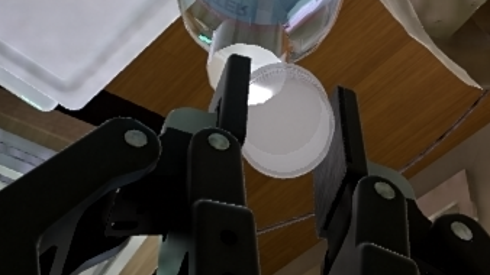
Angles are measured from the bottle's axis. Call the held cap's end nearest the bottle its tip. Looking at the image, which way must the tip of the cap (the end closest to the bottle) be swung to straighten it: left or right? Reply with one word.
right

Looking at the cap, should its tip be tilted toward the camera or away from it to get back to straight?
toward

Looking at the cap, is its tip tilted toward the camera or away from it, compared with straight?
away

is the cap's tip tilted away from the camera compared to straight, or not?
yes

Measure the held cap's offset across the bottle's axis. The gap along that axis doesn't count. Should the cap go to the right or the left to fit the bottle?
It should go to the left.
